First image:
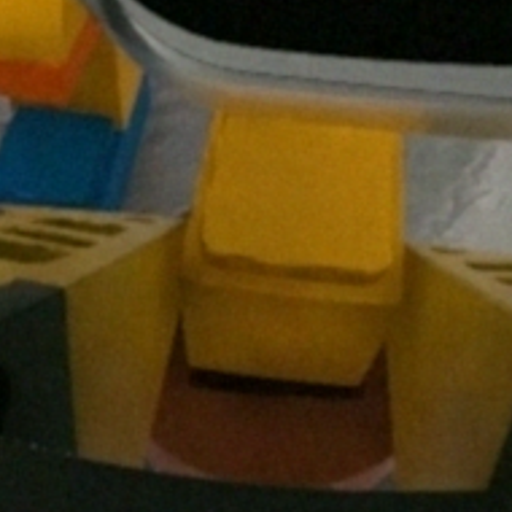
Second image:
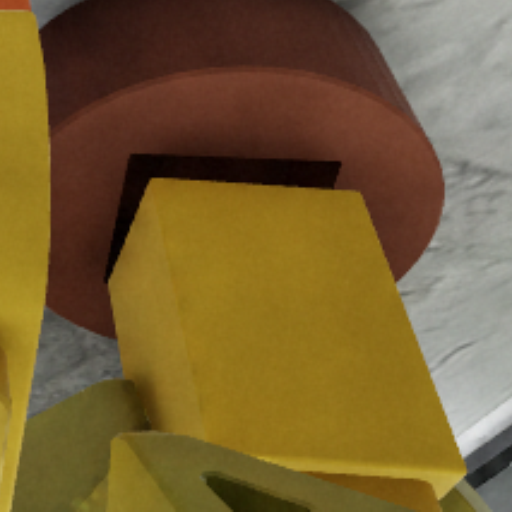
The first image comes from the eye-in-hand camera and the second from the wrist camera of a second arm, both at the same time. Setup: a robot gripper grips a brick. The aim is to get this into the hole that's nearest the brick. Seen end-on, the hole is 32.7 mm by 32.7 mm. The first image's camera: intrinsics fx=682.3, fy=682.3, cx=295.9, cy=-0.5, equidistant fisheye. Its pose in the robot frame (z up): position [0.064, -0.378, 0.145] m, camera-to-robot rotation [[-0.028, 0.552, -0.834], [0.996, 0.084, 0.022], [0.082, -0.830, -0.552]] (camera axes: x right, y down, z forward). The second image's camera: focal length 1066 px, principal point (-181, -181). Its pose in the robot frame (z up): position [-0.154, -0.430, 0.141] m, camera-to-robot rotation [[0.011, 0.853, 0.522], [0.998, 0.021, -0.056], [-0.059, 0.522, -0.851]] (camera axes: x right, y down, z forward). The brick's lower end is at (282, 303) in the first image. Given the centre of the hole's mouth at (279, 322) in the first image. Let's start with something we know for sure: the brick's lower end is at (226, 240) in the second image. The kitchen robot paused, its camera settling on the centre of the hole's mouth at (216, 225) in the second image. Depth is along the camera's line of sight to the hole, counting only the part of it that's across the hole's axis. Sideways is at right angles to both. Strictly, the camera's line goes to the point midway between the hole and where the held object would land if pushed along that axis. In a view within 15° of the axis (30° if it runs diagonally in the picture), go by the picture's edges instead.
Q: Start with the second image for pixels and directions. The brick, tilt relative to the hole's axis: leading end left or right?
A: Right

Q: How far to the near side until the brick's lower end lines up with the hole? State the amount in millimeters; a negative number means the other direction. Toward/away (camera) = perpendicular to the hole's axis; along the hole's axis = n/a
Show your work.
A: The second image: leading end at (226, 240), hole at (216, 225)
The first image: leading end at (282, 303), hole at (279, 322)
Let g be the gap along the axis, d the offset away from the second image's camera, and s the offset to the right in the second image
s ≈ 0.9 mm
In the second image it looks 2.3 mm out along the axis: 0.8 g + 0.6 d = 2.3
In the first image it looks 3.8 mm out along the axis: 0.49 g - 0.79 d + 0.37 s = 3.8
Solving: g = 4.2 mm, d = -1.8 mm
Answer: -1.8

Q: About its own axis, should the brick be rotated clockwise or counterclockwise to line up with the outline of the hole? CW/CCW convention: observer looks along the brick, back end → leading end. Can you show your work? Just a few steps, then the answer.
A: Across its leading end, its midline runs from (127, 233) to (326, 246)
Matched to the hole, that would run from (126, 236) to (328, 243)
So it's rolled about 3° clockwise
Answer: Counterclockwise

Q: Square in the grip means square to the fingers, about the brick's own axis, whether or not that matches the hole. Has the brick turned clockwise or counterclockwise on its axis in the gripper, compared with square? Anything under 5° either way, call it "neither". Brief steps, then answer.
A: Across its leading end, its midline runs from (127, 233) to (326, 246)
Square in the fingers, that would run from (127, 234) to (327, 245)
So it's rolled about 1° clockwise
Answer: neither

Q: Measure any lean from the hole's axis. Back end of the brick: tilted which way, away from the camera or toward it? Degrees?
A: Away from the camera, 7°

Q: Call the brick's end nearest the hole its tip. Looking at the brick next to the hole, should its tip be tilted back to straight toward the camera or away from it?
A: Its tip should be tilted back away from the camera.

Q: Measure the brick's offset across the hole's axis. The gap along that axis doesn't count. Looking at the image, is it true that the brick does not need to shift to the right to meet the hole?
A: Yes

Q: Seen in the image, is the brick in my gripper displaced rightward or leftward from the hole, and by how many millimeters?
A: Rightward, 0.9 mm

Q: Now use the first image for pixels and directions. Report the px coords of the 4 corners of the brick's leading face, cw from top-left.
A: (215, 225), (365, 244), (358, 386), (188, 365)

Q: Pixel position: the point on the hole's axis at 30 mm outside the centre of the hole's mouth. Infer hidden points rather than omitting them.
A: (291, 235)

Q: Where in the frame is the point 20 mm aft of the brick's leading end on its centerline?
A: (290, 257)

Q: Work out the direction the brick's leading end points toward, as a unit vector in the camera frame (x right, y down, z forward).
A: [-0.08, 0.76, 0.65]

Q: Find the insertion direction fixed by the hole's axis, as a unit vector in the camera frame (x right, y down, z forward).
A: [-0.08, 0.83, 0.55]

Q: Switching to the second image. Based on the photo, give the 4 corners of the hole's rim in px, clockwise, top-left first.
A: (129, 153), (342, 161), (296, 292), (103, 283)

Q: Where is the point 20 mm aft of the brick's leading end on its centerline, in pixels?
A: (260, 368)

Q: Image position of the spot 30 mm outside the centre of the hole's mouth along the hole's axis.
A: (271, 406)

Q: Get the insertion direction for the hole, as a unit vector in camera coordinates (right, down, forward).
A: [0.06, -0.52, 0.85]

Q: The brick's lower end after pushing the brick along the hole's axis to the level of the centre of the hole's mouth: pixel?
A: (220, 217)

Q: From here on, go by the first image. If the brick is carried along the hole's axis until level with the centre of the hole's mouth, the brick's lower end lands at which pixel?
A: (281, 314)
